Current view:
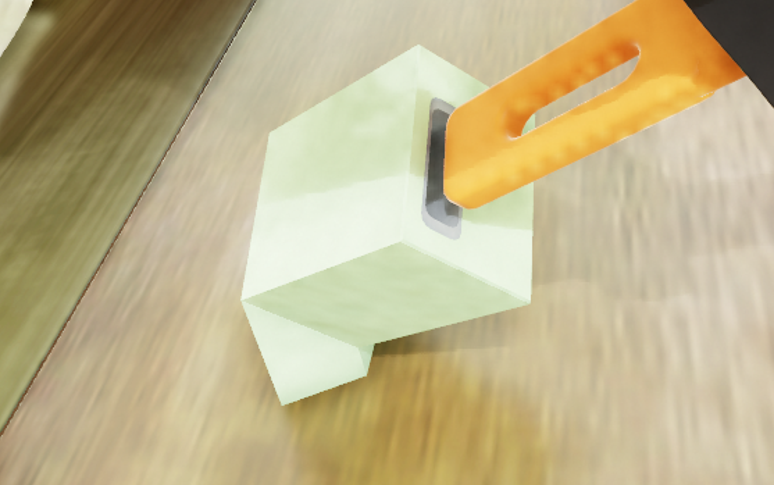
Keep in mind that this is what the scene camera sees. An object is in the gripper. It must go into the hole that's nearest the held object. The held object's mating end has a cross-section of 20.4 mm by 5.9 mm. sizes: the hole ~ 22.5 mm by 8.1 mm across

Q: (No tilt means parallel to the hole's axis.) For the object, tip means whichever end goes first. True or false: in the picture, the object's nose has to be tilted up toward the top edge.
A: True
